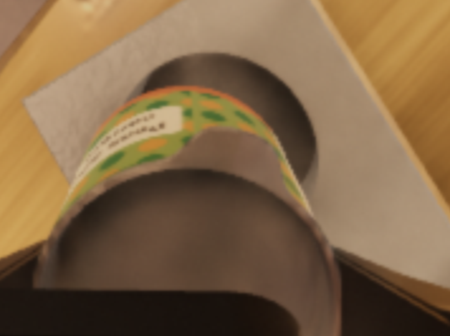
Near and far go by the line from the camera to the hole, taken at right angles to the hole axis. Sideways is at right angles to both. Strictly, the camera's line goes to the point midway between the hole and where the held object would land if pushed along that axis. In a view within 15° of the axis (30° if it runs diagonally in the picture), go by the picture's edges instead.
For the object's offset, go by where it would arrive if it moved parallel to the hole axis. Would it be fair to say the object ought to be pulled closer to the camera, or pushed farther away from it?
pulled
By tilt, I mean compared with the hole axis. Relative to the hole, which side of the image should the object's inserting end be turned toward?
Right
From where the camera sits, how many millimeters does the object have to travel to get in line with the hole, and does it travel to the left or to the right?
3.5 mm, to the right
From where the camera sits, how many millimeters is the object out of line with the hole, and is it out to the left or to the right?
3.5 mm, to the left
